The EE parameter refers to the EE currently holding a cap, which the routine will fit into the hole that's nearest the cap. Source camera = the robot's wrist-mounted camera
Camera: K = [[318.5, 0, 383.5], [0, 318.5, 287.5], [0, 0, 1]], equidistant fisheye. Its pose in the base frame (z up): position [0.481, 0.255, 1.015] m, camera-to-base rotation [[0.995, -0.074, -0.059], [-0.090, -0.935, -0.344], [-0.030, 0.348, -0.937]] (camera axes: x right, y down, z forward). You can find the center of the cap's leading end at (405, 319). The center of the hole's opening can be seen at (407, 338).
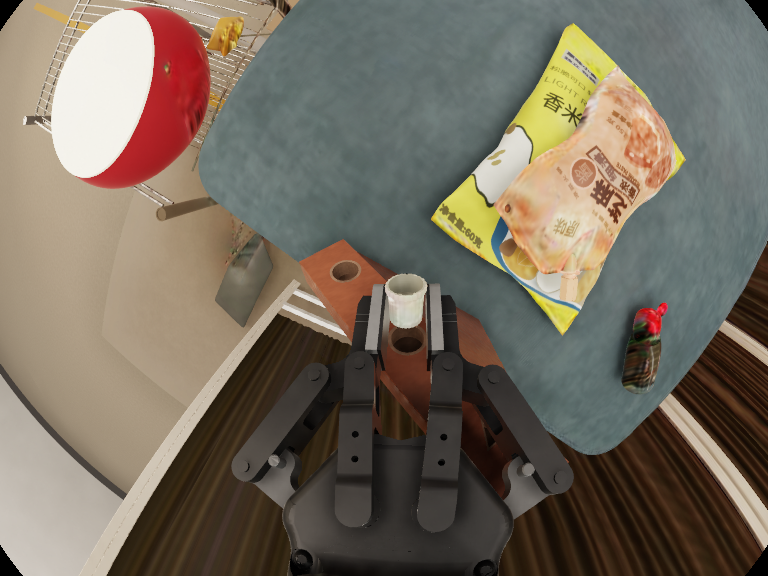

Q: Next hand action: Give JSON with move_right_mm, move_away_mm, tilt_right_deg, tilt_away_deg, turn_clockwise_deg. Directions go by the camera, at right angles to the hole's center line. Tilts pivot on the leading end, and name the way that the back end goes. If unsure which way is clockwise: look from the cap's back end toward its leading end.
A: {"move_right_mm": 0.1, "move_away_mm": -0.3, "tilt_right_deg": -1, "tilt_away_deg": -13, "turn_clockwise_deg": 0}

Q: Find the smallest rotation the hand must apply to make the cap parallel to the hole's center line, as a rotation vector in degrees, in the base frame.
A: [13, -1, 1]

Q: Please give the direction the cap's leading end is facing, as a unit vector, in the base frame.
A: [-0.02, -0.97, -0.25]

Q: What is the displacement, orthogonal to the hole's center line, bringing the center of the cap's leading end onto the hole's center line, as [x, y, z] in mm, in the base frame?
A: [0.1, -0.1, 0.3]
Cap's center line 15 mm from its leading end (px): (405, 296)
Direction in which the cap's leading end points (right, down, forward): [0.07, 0.82, 0.57]
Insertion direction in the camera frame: [0.09, 0.66, 0.74]
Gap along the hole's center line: 17.5 mm
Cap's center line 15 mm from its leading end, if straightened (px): (404, 301)
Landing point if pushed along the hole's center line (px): (407, 338)
